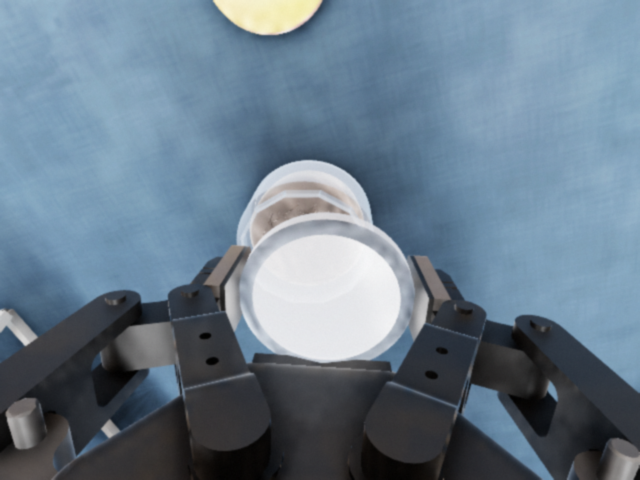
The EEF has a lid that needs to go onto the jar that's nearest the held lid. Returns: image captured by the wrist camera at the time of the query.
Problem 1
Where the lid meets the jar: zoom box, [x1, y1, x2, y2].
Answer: [160, 160, 450, 450]
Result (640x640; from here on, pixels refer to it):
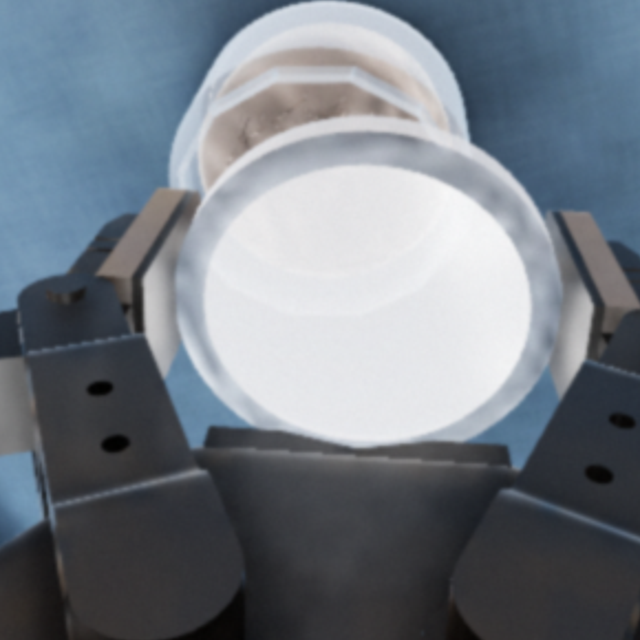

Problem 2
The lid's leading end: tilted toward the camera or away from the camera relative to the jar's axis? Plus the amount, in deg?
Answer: away, 4°

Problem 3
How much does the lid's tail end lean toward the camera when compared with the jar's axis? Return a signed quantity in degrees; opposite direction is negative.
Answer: 4

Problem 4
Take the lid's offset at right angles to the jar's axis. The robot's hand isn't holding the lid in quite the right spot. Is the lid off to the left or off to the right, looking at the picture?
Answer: It's off to the right.

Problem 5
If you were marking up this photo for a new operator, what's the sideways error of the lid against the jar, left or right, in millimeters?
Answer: Right, 10 mm
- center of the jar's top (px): [319, 204]
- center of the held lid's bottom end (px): [367, 289]
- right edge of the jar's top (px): [462, 221]
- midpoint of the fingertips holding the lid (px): [369, 254]
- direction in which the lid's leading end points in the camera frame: [0.05, -0.42, 0.91]
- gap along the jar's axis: 26 mm
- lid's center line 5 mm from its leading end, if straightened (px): [366, 308]
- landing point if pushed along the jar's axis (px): [372, 207]
